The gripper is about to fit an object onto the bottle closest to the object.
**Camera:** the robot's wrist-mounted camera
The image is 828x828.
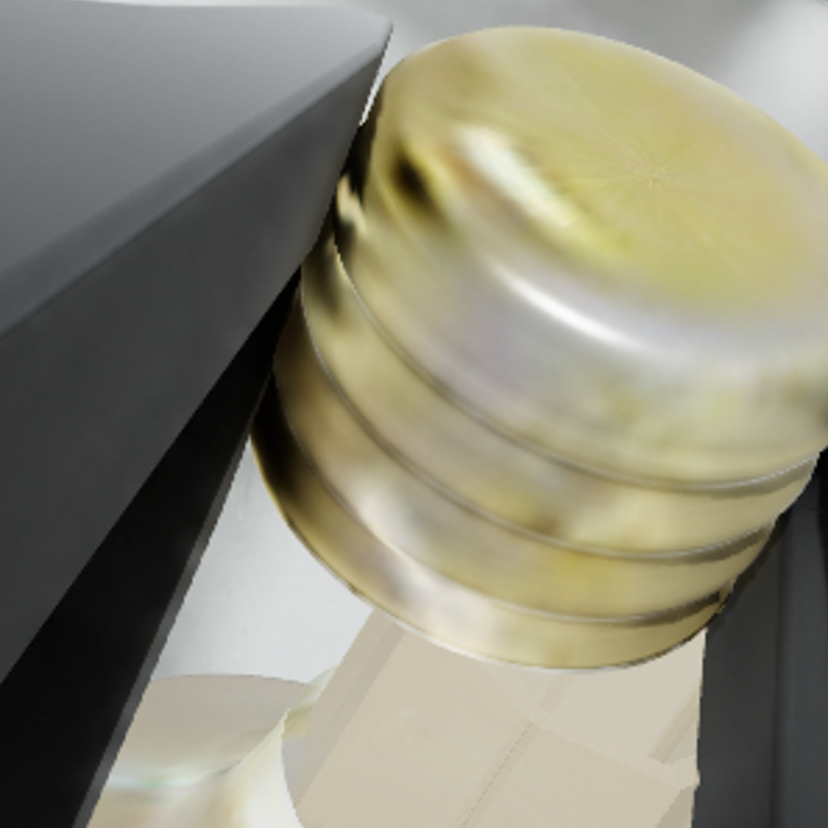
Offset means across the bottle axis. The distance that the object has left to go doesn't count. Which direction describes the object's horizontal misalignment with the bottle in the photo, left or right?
Left

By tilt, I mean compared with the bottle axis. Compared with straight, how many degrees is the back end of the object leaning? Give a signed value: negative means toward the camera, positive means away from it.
-17°

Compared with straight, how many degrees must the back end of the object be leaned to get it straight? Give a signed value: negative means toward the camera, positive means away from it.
+17°

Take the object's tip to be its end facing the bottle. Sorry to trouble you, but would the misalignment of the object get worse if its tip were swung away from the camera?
Yes

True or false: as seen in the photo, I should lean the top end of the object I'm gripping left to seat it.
False

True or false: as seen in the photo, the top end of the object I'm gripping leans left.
True

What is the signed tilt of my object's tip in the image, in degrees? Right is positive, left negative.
3°

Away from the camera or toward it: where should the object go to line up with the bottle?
Away from it

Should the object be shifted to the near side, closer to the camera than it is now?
No

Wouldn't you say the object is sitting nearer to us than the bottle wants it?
Yes
